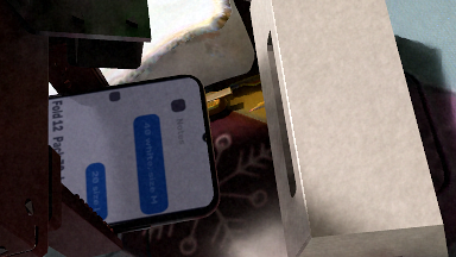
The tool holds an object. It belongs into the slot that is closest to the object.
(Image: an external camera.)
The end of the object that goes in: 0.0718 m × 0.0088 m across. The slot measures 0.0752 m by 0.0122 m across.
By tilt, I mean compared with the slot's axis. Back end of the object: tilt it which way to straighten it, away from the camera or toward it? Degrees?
Toward the camera, 9°

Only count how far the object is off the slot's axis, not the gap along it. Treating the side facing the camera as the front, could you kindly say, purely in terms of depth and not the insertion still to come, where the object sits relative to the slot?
Behind it

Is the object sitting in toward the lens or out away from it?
out

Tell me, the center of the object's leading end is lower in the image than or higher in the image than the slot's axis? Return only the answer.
Lower

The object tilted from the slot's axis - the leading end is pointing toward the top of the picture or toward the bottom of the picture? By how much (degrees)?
Up, 6 deg

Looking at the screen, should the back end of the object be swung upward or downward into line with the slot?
upward

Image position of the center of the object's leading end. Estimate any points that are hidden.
(212, 140)

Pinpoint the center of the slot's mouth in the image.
(280, 111)

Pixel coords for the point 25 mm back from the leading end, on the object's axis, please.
(157, 149)

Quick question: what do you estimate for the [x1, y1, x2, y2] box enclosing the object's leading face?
[203, 78, 222, 206]

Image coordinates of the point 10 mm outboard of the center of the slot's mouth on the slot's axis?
(256, 112)

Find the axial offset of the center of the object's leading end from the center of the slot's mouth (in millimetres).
26 mm

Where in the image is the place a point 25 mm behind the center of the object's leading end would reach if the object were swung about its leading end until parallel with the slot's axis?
(156, 143)

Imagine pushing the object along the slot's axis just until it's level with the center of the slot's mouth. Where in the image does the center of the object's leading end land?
(268, 137)
